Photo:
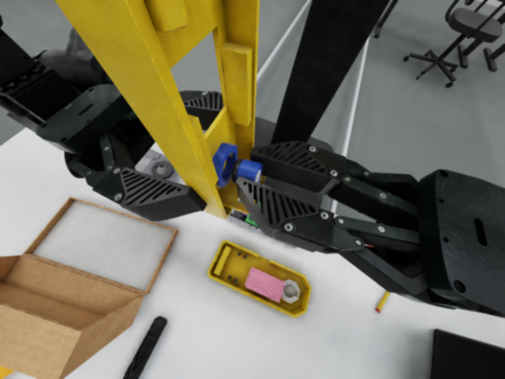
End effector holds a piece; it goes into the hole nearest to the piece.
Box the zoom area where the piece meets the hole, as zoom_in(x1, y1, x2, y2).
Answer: zoom_in(180, 120, 280, 220)
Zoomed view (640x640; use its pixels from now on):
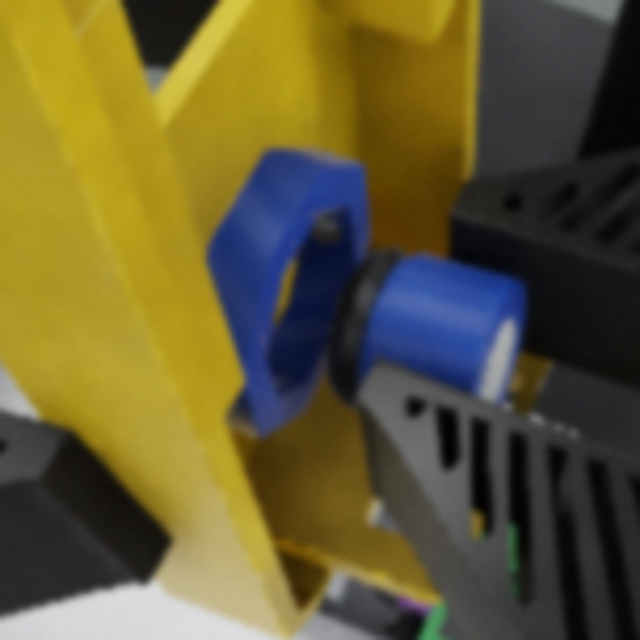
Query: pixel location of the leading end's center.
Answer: [358, 323]
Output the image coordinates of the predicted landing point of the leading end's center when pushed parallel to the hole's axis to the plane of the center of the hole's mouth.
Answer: [311, 307]
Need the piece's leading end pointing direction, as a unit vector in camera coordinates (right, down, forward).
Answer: [-0.93, -0.30, 0.22]
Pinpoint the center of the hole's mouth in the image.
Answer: [313, 302]
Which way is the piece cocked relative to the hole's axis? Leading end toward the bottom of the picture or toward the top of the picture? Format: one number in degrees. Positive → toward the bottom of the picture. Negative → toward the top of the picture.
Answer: +2.0
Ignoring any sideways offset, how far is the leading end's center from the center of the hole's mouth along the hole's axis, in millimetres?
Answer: 6.8 mm
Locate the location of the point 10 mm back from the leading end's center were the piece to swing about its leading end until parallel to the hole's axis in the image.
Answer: [429, 347]
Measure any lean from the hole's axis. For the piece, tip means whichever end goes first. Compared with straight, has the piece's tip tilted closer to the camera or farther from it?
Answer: Farther from the camera.
